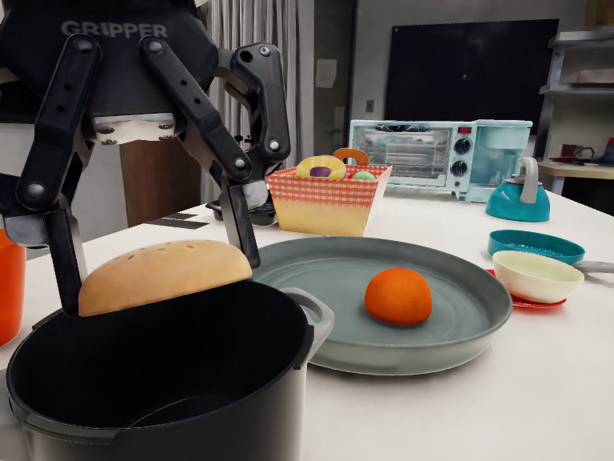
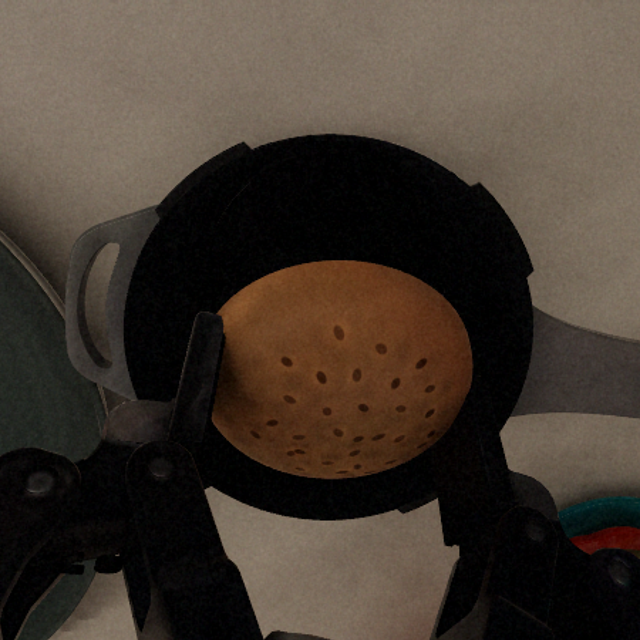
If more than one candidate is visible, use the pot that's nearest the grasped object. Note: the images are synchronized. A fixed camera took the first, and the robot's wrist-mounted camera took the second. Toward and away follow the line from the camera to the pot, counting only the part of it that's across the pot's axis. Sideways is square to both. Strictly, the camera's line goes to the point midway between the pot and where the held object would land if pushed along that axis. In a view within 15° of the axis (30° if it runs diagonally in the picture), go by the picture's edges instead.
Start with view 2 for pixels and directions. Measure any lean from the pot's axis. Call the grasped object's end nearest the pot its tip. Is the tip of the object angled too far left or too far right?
Too far right
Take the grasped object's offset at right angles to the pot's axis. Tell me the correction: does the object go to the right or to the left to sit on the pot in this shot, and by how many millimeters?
To the left, 0.8 millimeters
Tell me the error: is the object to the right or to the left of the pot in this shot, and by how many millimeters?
To the right, 0.8 millimeters
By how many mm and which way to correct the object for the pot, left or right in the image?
0.8 mm left
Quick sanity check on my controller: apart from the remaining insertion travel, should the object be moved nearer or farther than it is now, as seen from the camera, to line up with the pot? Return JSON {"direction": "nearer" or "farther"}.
{"direction": "farther"}
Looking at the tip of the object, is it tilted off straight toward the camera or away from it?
Toward
